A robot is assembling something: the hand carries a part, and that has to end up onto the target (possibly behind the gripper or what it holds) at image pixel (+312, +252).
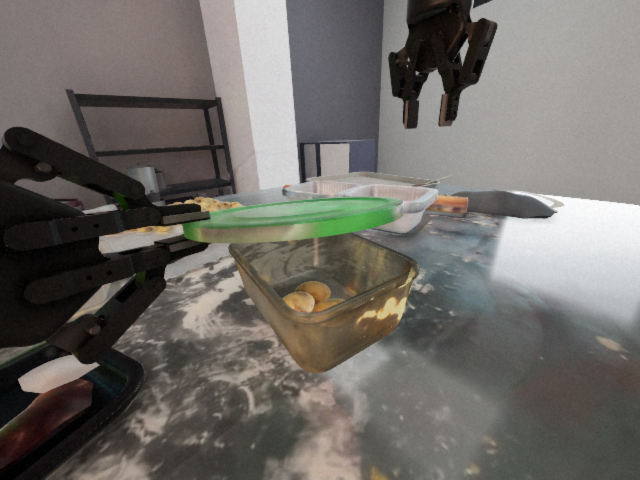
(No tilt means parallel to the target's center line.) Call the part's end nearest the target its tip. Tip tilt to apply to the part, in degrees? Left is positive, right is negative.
+2°
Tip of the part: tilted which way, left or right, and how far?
2° to the right
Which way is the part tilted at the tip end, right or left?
Right
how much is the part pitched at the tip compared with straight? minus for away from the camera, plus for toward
+9°
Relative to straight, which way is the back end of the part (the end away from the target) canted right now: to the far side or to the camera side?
Far side
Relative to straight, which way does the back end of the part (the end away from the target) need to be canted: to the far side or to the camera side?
Camera side
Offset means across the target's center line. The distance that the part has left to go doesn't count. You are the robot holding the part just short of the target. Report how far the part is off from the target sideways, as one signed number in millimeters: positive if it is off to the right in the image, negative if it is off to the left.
-13 mm
